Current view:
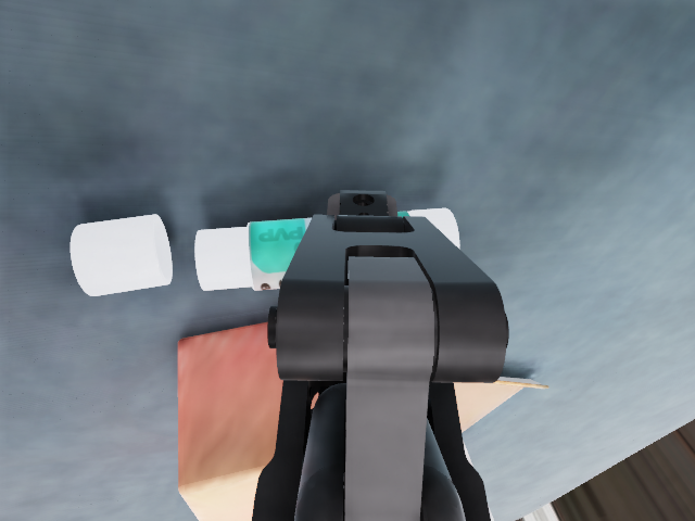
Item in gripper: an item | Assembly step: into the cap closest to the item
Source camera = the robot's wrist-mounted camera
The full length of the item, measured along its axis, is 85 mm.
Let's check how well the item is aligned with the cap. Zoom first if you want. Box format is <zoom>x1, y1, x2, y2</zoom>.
<zoom>120, 150, 340, 370</zoom>
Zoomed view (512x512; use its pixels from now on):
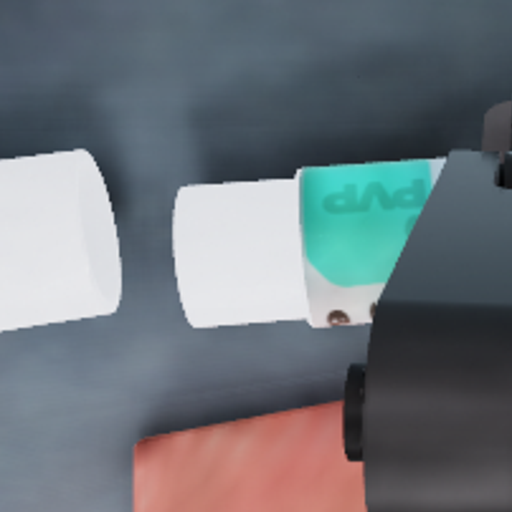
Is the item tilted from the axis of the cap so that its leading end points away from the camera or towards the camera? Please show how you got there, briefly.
If it were straight, the item would be seen about 83° from end-on
It's seen about 79° from end-on
Its tail end leans 83 - 79 = 4° towards the camera, so its leading end points away from the camera
So: Away
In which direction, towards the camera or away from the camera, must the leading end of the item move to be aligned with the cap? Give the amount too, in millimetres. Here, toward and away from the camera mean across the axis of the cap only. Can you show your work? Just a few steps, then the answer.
Leading end at (189, 257), cap at (99, 231)
Gap along the axis ≈ 11.8 mm
Pushed straight in, it lands at (103, 270)
Its miss has a component of 2.6 px towards the camera
Scale that way ≈ 1.52 px/mm
Offset = 2.6 / 1.52 = 1.7 mm
So: Away, 1.7 mm
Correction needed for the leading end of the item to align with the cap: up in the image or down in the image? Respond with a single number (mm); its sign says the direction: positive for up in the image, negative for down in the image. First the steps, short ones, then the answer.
Leading end at (189, 257), cap at (99, 231)
Gap along the axis ≈ 11.8 mm
Pushed straight in, it lands at (103, 270)
Its miss has a component of 39.0 px down in the image
Scale that way ≈ 7.07 px/mm
Offset = 39.0 / 7.07 = 5.5 mm
So: 5.5
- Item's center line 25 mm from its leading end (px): (366, 243)
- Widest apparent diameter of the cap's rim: 144 px
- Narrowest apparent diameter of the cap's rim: 31 px
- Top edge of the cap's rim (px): (86, 160)
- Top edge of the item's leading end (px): (183, 186)
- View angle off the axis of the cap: 79°
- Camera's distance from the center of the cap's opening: 16.3 cm
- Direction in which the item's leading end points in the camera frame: [-0.99, 0.08, -0.11]
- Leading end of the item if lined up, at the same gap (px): (184, 219)
